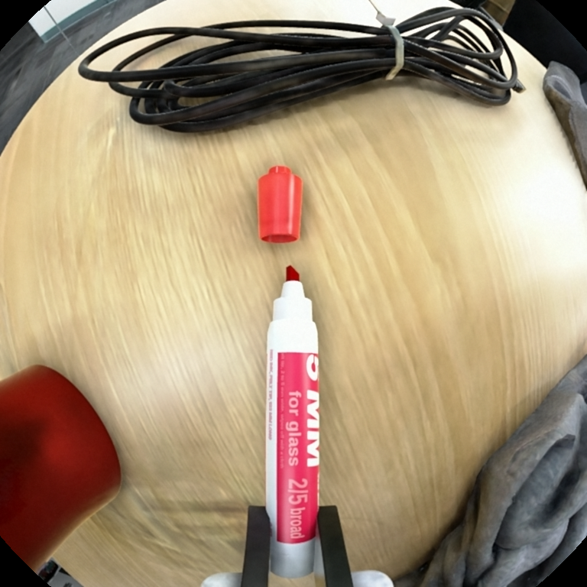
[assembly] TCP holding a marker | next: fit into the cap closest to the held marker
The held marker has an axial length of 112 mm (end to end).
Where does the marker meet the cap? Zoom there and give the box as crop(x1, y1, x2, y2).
crop(250, 230, 410, 390)
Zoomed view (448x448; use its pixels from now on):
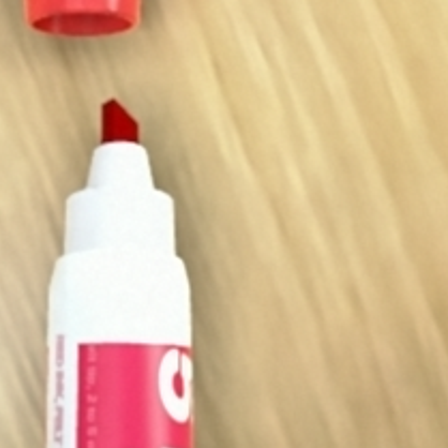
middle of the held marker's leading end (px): (115, 103)
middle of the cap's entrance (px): (81, 24)
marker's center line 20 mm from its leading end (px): (114, 257)
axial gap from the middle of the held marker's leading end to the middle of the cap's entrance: 1.10 cm
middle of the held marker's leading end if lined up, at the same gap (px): (81, 106)
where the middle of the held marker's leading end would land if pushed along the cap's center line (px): (115, 19)
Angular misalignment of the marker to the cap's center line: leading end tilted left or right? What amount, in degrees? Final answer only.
0.7 degrees right
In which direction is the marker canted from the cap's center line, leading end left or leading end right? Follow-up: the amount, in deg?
0.7 degrees right
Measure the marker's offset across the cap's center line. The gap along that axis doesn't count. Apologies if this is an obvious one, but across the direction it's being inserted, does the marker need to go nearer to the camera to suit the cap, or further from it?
further
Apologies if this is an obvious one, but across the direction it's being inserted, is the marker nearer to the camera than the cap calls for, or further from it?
nearer
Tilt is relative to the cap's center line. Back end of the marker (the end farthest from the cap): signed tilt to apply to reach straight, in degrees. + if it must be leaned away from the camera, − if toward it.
16.5°
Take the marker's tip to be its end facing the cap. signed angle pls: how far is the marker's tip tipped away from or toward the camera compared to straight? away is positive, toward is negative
+16.5°
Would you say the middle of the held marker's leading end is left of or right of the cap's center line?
right
